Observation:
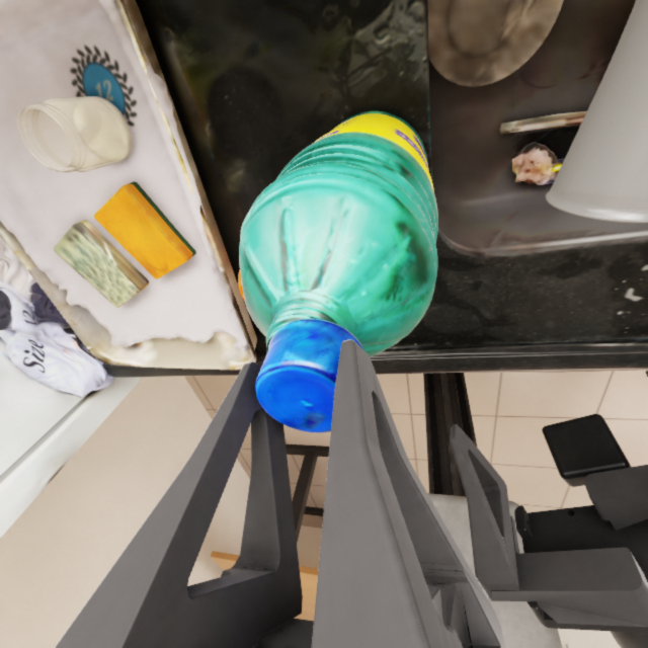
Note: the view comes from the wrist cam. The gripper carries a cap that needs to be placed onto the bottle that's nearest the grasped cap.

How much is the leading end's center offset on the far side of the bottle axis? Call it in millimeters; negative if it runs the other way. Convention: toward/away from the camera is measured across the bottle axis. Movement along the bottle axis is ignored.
-4.8

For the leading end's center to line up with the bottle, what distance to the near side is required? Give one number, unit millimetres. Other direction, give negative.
-4.8

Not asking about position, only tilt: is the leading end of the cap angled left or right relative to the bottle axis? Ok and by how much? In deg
left, 1°
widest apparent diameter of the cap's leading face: 99 px
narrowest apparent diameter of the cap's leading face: 71 px
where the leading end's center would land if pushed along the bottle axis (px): (318, 354)

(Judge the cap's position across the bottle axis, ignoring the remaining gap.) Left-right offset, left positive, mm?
-5.6 mm

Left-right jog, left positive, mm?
5.6 mm

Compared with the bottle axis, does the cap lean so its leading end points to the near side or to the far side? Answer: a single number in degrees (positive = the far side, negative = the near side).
0

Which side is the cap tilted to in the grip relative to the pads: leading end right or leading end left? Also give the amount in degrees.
0°
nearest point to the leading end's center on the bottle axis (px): (299, 361)
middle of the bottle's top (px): (301, 358)
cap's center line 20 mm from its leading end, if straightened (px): (303, 401)
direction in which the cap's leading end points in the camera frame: [0.19, -0.59, 0.78]
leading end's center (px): (317, 357)
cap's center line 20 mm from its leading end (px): (304, 401)
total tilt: 1°
